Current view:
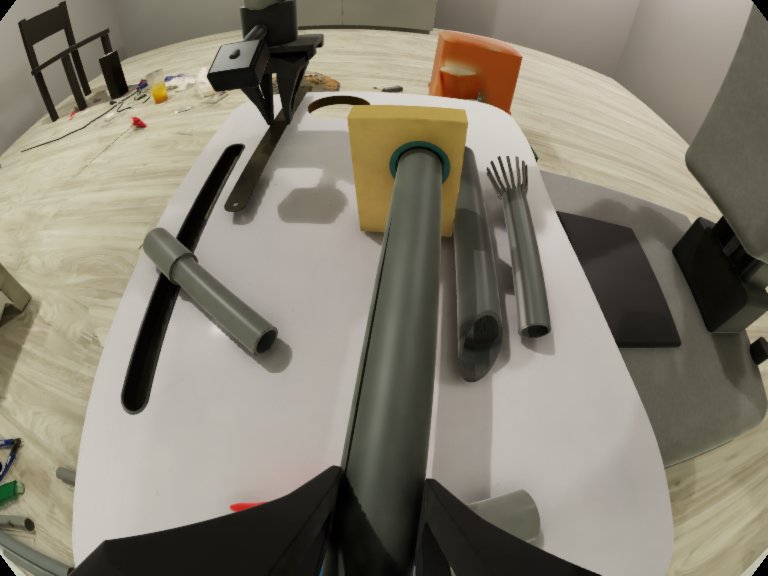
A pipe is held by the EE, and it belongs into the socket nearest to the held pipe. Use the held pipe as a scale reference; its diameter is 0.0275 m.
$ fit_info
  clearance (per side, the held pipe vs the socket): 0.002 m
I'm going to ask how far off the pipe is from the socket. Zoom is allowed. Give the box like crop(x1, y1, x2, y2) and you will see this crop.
crop(340, 120, 530, 310)
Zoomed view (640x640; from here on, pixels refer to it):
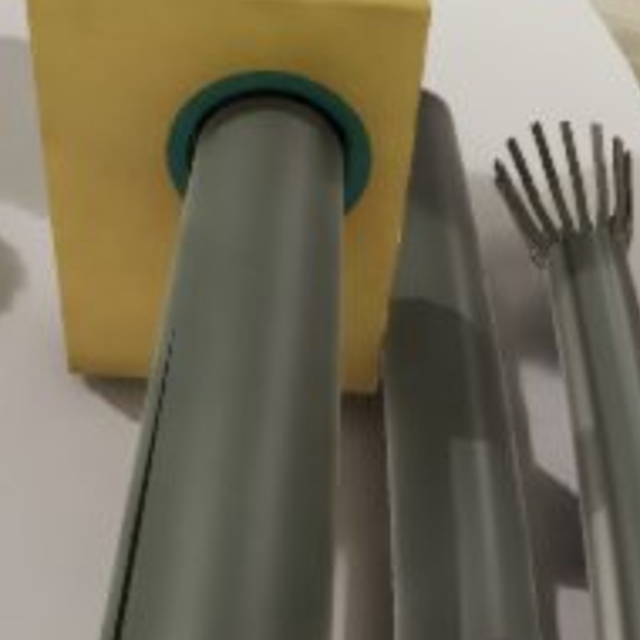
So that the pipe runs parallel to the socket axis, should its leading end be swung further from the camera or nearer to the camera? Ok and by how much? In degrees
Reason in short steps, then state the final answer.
If it were straight, the pipe would be seen about 33° from end-on
It's seen about 31° from end-on
Its rear end leans 33 - 31 = 2° nearer to the camera, so its leading end points further from the camera
Final answer: nearer, 2°
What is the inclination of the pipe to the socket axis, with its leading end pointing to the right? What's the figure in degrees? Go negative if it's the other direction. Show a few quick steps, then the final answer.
Leading end at (268, 159)
50 mm back along its center line: (251, 328)
If it were straight, that would be at (256, 334)
The difference has a component of 5.1 px to the left
At about 6.51 px/mm, that's 5.1 / 6.51 = 0.8 mm
Its rear end leans asin(0.8 / 50) = 1° that way, so its leading end points to the right
Final answer: 1
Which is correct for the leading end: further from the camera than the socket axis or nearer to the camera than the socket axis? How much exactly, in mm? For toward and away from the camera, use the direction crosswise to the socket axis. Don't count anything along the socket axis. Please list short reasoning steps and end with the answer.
Leading end at (268, 159), socket at (268, 159)
Gap along the axis ≈ 2.3 mm
Pushed straight in, it lands at (269, 152)
Its miss has a component of 6.9 px nearer to the camera
Scale that way ≈ 4.34 px/mm
Offset = 6.9 / 4.34 = 1.6 mm
Final answer: nearer, 1.6 mm
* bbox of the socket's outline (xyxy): [186, 88, 352, 225]
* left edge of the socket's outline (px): (185, 154)
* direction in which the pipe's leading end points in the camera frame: [0.13, -0.79, 0.59]
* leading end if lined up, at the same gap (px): (268, 166)
